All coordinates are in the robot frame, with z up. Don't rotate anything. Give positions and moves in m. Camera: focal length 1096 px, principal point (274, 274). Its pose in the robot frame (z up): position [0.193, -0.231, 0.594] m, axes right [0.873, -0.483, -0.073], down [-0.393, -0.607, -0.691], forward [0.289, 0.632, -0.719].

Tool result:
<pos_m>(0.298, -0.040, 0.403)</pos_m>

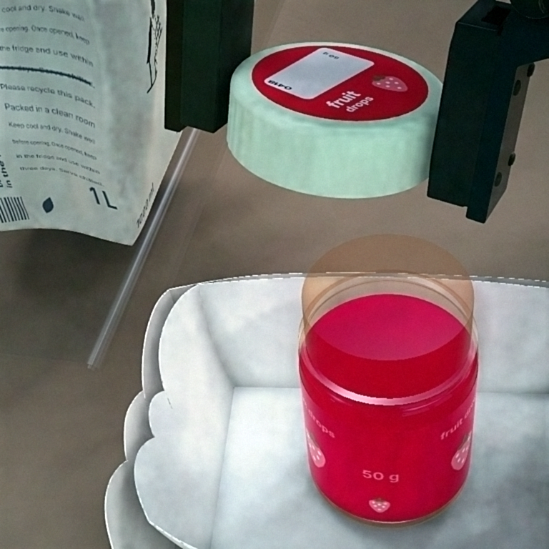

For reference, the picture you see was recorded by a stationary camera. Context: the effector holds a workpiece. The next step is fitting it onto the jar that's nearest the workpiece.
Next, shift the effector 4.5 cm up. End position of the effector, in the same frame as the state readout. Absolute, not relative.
(0.298, -0.040, 0.448)

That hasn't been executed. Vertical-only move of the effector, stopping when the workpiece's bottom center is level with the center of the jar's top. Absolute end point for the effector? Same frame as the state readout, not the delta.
(0.298, -0.040, 0.362)
